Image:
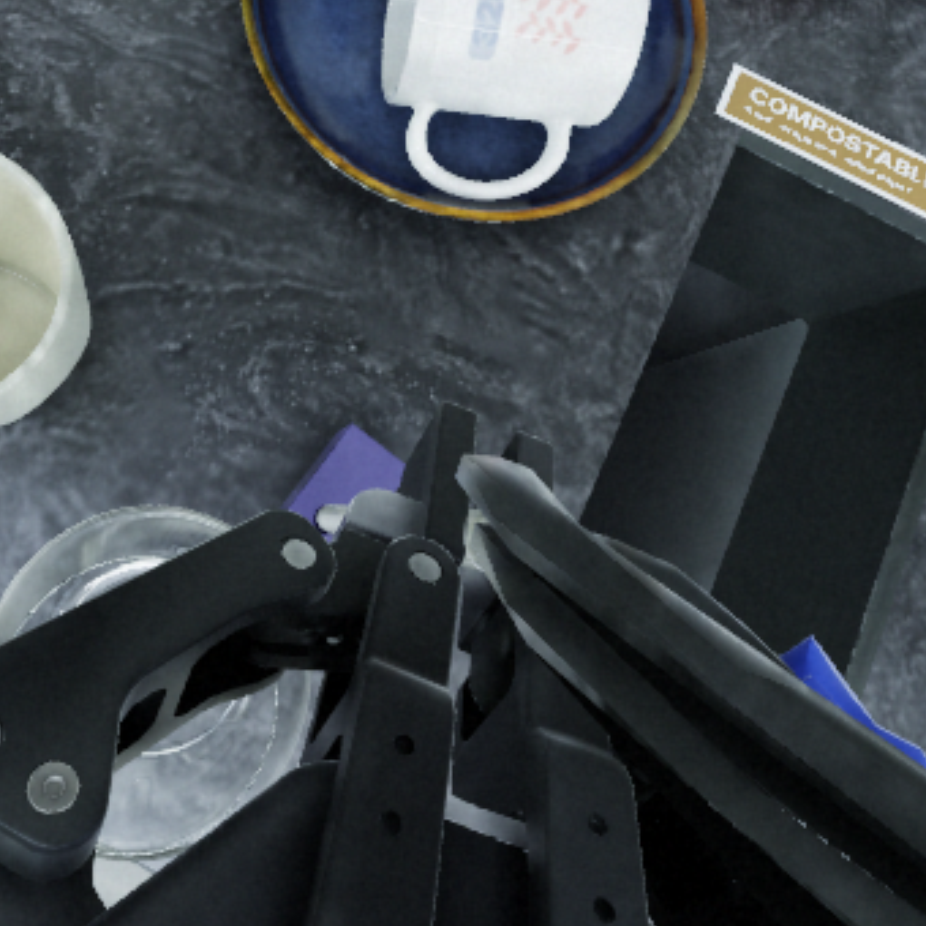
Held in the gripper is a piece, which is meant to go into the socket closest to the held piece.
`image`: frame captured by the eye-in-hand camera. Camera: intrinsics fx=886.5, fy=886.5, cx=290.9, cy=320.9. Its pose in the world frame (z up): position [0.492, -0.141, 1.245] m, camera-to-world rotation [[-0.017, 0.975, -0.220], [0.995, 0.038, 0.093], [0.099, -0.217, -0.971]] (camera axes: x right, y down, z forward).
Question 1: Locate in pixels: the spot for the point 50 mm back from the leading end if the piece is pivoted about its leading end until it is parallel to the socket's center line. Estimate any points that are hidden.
(351, 518)
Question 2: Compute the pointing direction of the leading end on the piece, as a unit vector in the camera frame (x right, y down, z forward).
[-0.08, 0.20, 0.98]
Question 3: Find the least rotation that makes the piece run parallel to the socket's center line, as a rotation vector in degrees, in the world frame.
[-1, -1, 0]
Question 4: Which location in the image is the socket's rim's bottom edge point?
(329, 535)
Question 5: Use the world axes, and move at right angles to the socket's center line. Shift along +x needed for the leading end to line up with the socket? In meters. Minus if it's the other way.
+0.0007
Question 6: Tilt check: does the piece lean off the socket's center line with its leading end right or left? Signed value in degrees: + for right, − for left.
+1
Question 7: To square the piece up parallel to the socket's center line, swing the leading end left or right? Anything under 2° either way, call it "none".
none
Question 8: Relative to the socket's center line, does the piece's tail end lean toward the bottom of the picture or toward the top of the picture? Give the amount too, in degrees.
down, 1°
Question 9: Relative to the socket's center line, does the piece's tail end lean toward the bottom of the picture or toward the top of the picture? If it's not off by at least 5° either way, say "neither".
neither
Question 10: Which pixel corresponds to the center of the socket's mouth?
(329, 520)
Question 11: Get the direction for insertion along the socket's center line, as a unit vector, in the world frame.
[0.00, 0.00, -1.00]
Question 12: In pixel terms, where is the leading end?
(330, 518)
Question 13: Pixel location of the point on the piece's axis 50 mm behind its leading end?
(349, 520)
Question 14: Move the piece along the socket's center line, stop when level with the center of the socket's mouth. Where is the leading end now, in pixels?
(328, 518)
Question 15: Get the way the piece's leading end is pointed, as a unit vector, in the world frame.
[-0.02, 0.02, -1.00]
